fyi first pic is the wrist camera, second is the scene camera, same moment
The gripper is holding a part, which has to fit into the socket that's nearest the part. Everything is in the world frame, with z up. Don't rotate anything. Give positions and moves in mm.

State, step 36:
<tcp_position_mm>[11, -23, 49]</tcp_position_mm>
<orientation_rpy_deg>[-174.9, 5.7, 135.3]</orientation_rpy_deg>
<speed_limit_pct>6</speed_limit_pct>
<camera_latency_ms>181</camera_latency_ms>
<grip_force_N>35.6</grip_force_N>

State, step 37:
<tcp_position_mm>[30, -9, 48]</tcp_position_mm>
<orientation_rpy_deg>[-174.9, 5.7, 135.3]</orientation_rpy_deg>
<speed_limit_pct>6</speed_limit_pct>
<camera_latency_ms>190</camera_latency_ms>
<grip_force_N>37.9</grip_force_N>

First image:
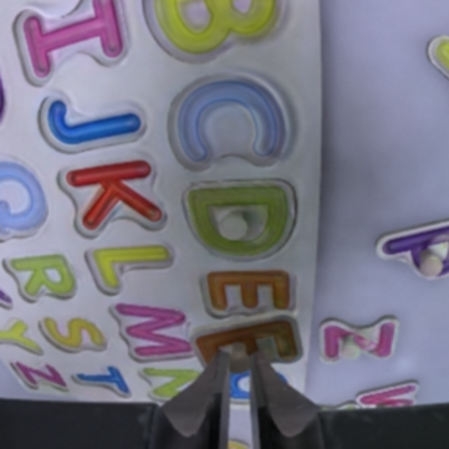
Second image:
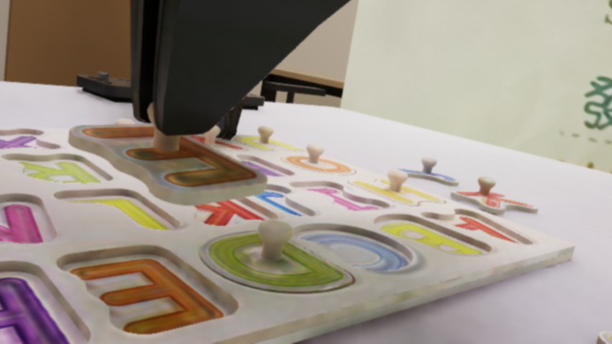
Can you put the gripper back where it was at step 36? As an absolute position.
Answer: [11, -23, 49]

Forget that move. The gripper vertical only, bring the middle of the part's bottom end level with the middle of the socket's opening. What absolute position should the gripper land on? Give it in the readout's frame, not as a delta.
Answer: [30, -9, 17]
